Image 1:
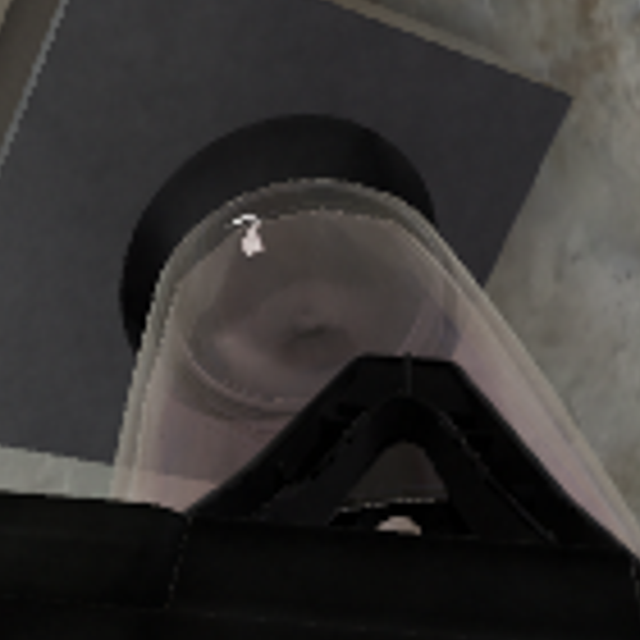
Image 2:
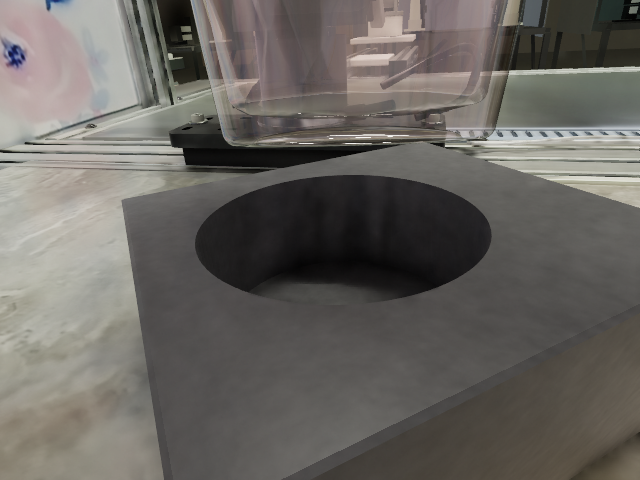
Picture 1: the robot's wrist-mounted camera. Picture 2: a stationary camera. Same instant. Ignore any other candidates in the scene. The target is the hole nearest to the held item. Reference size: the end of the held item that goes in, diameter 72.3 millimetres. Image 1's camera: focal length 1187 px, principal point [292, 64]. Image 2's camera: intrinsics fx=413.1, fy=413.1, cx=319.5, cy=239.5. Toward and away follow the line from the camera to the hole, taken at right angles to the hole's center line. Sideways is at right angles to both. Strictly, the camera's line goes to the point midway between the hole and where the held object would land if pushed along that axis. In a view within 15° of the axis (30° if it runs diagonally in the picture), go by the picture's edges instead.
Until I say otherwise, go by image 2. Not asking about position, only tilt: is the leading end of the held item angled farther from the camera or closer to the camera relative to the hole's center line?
Closer
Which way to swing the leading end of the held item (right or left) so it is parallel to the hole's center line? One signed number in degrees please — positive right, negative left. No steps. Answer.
+1
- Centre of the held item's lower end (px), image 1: [305, 305]
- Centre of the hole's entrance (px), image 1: [286, 273]
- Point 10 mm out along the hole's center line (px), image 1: [302, 294]
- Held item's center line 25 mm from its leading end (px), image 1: [322, 389]
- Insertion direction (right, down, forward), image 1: [-0.34, -0.28, 0.90]
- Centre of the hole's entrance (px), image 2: [339, 220]
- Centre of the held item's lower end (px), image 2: [355, 143]
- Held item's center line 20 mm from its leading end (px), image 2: [354, 54]
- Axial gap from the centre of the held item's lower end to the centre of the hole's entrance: 19.8 mm
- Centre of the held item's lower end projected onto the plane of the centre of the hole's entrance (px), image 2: [356, 219]
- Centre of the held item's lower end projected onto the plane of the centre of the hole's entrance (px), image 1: [273, 262]
